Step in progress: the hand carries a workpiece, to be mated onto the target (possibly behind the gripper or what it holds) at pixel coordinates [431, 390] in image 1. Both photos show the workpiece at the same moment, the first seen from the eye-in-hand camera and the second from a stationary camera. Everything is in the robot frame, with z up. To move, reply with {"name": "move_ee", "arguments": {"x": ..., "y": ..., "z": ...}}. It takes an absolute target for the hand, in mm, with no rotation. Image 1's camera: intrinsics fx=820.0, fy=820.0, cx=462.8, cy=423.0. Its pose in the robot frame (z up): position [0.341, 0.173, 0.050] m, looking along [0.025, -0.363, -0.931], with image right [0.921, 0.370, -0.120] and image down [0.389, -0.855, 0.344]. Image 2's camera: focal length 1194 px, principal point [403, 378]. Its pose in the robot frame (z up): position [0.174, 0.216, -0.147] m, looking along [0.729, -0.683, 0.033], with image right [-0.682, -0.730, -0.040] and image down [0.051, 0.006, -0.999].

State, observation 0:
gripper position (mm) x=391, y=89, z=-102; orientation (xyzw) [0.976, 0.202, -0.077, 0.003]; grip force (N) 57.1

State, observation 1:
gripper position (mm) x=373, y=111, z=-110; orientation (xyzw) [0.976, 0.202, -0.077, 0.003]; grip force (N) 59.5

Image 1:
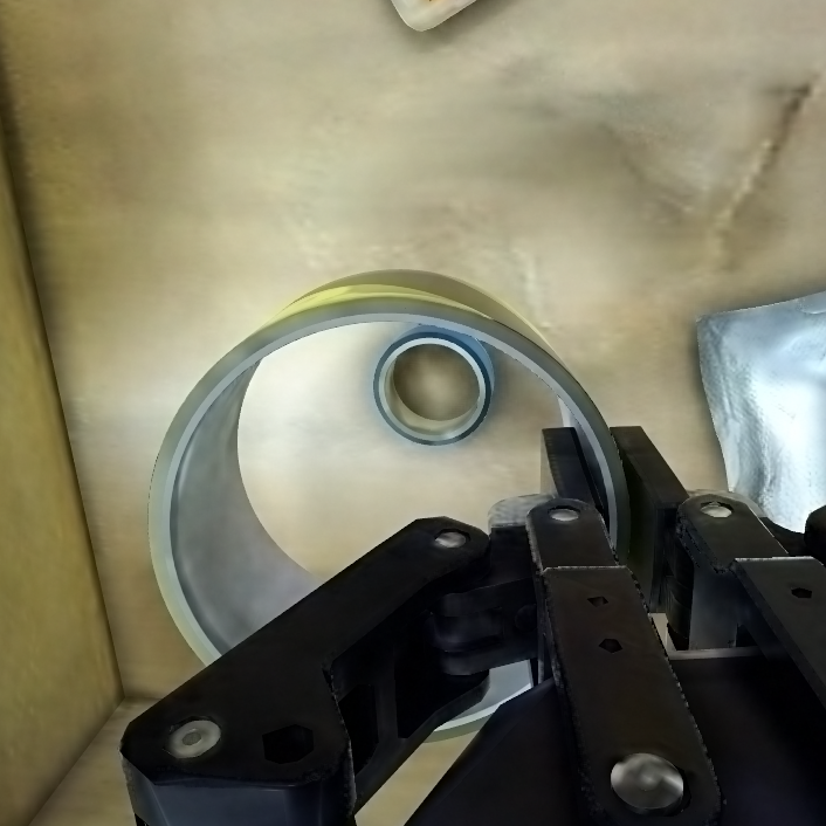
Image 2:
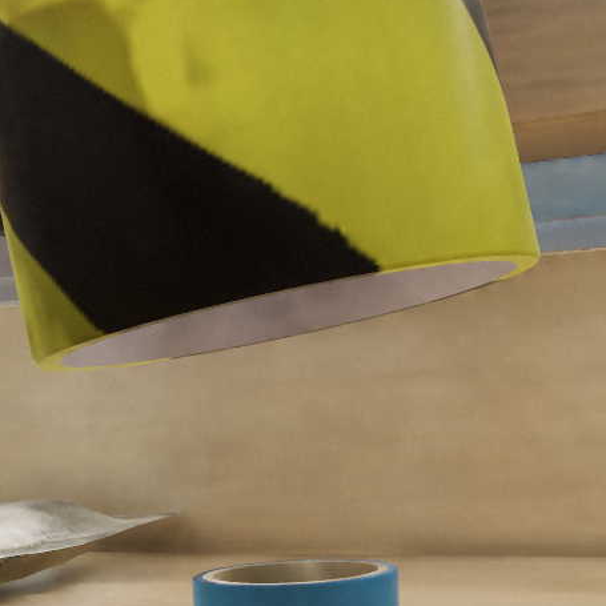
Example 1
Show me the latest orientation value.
[0.976, 0.202, -0.077, 0.003]
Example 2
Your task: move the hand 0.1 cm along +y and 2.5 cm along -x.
{"name": "move_ee", "arguments": {"x": 348, "y": 112, "z": -110}}
